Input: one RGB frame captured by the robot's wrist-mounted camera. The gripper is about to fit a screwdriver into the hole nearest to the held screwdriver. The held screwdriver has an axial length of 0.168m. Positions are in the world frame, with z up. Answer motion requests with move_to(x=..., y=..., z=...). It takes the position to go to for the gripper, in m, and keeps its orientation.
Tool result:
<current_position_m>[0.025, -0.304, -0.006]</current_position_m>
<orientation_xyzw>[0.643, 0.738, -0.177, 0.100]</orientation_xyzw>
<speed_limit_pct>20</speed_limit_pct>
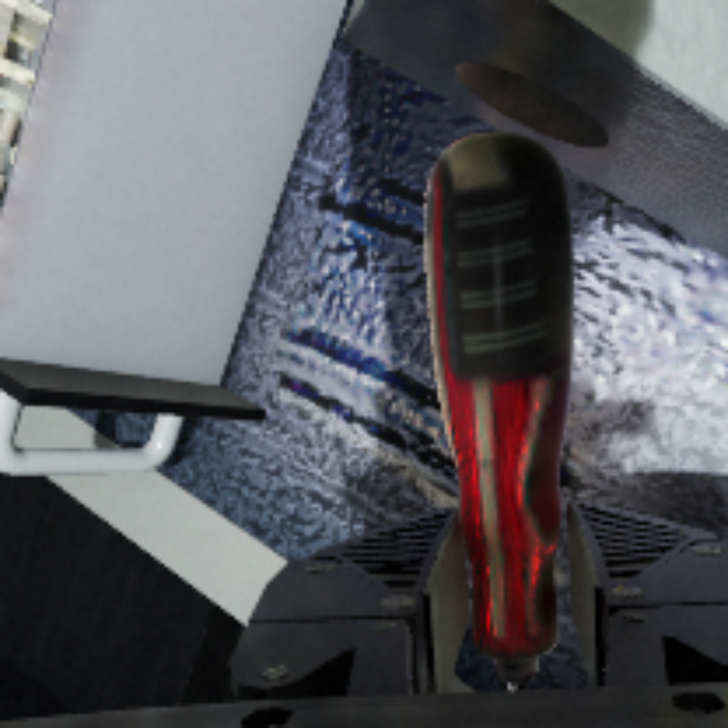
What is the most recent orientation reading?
[0.643, 0.738, -0.177, 0.100]
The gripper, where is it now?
[0.025, -0.304, -0.006]
